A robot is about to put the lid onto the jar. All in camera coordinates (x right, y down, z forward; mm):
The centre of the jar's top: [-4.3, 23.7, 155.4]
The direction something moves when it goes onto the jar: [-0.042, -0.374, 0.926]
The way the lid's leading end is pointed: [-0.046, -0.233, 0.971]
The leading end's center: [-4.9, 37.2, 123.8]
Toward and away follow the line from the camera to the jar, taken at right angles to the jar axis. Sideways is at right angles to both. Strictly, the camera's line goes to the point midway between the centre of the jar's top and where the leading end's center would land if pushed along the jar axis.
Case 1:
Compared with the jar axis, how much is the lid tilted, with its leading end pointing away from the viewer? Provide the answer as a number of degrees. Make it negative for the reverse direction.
8
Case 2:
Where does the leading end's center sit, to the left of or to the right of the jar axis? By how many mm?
left, 2.1 mm
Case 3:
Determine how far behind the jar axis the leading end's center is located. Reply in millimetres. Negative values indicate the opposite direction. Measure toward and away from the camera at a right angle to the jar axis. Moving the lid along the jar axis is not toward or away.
0.7
